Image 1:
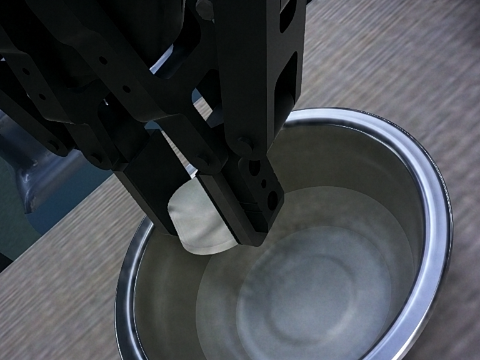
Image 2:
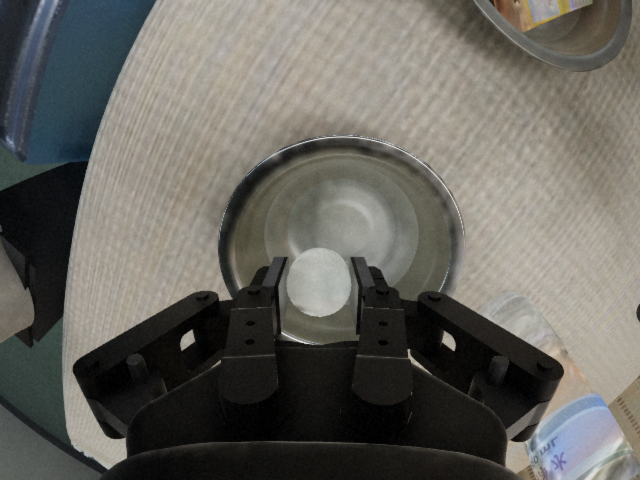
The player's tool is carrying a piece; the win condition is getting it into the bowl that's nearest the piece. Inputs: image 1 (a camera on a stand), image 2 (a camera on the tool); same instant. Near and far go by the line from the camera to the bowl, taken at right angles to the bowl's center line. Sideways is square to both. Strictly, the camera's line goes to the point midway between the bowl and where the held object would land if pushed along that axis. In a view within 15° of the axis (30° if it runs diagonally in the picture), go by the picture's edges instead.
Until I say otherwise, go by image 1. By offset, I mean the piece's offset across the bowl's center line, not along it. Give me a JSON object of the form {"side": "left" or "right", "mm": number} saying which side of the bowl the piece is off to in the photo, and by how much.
{"side": "left", "mm": 7.4}
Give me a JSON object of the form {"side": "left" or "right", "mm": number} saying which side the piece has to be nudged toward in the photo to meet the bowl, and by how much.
{"side": "right", "mm": 7.4}
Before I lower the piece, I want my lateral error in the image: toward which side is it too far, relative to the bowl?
The left.
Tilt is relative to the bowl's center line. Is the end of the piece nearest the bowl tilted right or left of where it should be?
left
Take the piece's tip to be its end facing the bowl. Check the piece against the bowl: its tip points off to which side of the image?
Left
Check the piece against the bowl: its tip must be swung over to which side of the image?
Right
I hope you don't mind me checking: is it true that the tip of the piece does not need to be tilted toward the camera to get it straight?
Yes
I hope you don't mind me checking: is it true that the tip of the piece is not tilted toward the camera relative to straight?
No
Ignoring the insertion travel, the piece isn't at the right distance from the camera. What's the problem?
It's too far from the camera.
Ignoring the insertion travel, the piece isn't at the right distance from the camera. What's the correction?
Bring it closer to the camera.
